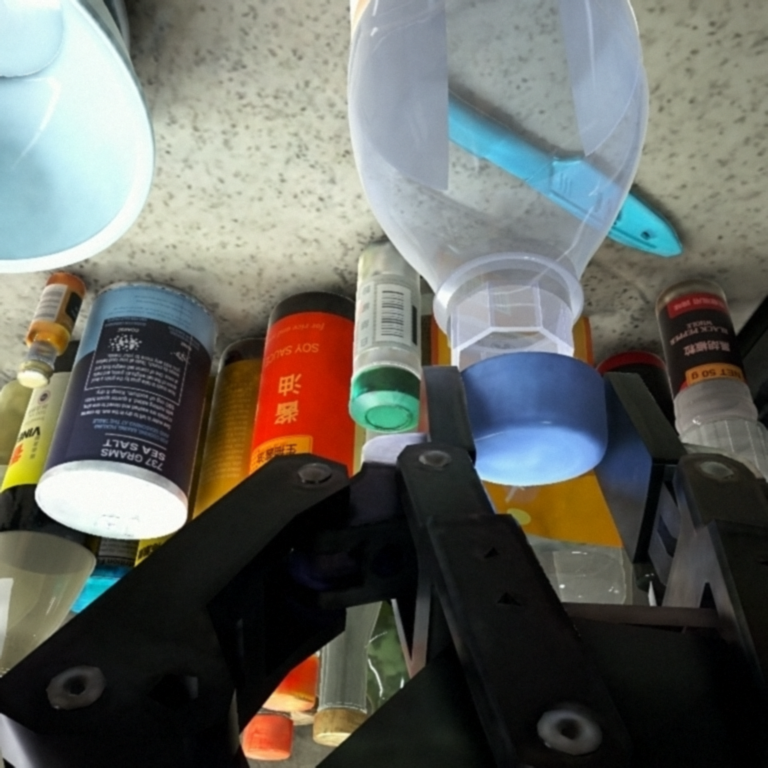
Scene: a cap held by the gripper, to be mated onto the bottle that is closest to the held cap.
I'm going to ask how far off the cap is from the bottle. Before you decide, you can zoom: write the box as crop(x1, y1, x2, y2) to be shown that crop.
crop(390, 250, 670, 530)
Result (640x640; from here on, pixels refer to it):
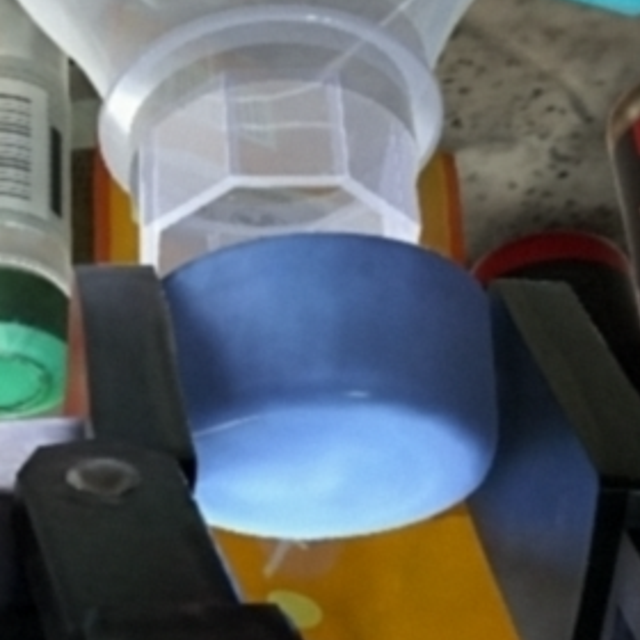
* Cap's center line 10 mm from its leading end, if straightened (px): (316,416)
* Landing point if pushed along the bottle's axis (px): (304,271)

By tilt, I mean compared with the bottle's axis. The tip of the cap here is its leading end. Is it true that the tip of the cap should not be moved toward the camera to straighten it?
Yes

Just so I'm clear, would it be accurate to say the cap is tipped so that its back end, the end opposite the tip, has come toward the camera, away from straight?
No
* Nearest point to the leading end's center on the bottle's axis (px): (281,313)

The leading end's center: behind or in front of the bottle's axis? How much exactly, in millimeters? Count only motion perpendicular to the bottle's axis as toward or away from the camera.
Behind, 1.9 mm

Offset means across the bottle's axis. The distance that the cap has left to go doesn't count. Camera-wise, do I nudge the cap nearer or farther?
nearer
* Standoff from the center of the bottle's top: 5.8 mm
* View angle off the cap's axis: 61°
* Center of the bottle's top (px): (277,261)
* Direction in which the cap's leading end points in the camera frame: [0.03, -0.87, 0.50]
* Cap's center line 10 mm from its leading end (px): (314,421)
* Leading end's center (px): (308,323)
